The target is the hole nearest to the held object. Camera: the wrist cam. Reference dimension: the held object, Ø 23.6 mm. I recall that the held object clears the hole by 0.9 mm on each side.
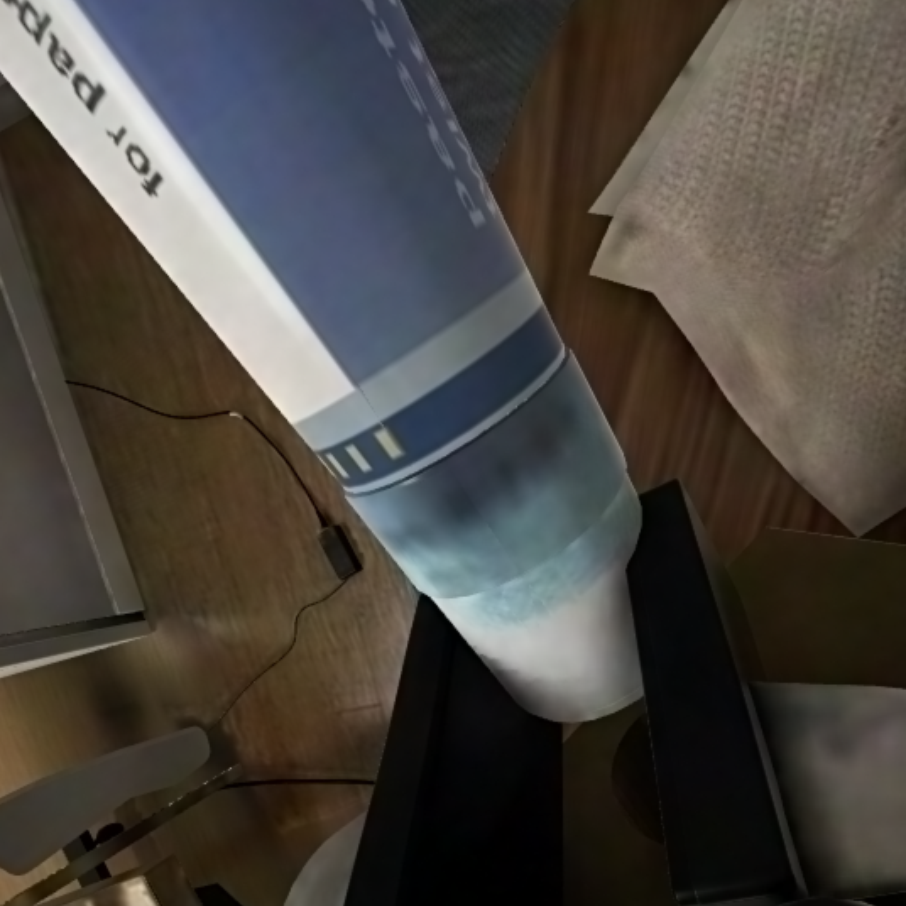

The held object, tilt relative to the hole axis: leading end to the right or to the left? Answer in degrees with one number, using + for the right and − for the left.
1

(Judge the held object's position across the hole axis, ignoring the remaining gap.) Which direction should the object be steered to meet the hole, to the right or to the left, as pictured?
It should be steered to the right.

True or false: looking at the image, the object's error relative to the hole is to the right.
False

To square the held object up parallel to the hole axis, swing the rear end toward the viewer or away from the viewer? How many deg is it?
0°

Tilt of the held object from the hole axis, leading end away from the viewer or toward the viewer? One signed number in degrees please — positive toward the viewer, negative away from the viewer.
0
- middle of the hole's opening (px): (694, 759)
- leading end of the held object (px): (600, 647)
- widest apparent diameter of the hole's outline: 182 px
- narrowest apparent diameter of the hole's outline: 155 px
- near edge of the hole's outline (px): (740, 835)
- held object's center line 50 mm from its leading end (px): (290, 161)
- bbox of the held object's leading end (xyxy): [516, 582, 693, 728]
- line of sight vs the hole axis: 37°
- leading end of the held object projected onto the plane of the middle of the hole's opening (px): (672, 767)
